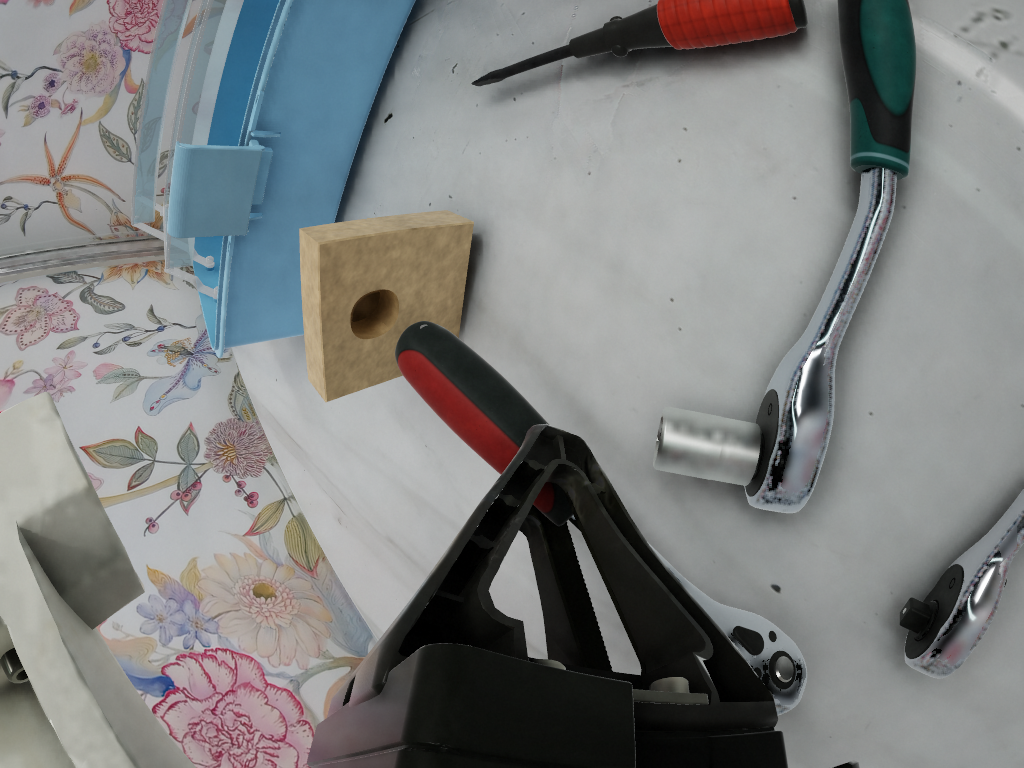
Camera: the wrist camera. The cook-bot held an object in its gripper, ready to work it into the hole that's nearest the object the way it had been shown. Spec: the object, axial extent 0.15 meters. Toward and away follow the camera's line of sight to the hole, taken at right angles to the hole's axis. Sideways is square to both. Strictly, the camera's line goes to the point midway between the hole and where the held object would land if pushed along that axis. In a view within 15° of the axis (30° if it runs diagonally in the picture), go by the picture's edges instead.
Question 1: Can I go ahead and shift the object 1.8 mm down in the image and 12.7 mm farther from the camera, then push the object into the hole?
No. Tilt the object's back end 5° up in the image and 16° closer to the camera, pivoting on its leading end. Then make that move, and push it straight in.
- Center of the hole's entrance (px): [375, 314]
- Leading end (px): [408, 335]
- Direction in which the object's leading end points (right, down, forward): [-0.69, -0.66, 0.29]
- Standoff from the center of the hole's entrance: 33.6 mm
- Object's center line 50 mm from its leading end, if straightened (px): [528, 433]
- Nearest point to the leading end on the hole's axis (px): [427, 358]
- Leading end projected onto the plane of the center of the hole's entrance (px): [357, 292]
